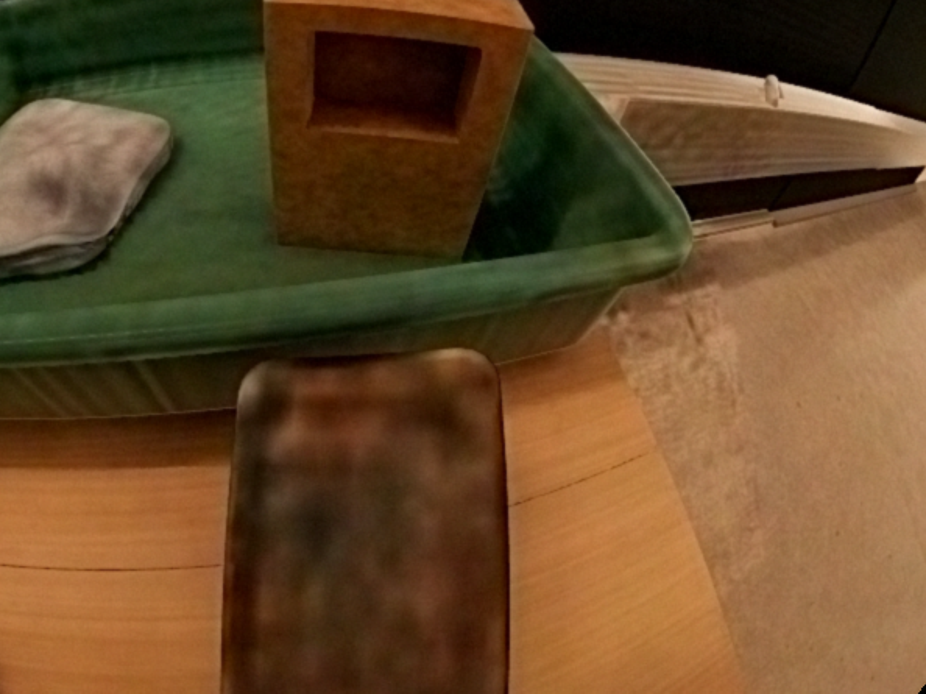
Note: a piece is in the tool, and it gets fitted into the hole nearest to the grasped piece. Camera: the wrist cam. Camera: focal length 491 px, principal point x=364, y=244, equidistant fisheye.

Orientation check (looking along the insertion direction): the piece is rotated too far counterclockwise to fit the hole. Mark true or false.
True
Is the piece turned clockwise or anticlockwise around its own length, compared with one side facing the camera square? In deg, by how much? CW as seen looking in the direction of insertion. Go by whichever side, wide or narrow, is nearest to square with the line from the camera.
11° anticlockwise
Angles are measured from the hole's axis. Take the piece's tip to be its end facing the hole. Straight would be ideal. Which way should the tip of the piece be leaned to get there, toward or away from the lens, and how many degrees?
Away from the lens, 7°
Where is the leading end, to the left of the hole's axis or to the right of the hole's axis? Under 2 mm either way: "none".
none
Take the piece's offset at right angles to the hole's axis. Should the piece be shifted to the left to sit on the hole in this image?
No
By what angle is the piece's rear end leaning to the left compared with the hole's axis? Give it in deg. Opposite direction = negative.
-1
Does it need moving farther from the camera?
No.
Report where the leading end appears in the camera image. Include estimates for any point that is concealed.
x=378, y=377
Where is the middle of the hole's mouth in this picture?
x=389, y=89
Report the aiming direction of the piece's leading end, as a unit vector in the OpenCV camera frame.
[0.02, -0.83, 0.56]
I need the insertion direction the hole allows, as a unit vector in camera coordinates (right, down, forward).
[0.04, -0.75, 0.65]
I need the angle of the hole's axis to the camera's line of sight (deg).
31
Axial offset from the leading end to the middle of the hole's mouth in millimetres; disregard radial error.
87 mm
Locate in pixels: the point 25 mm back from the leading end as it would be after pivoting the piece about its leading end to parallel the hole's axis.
x=374, y=490
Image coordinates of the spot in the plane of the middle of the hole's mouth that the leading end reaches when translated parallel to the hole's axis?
x=384, y=134
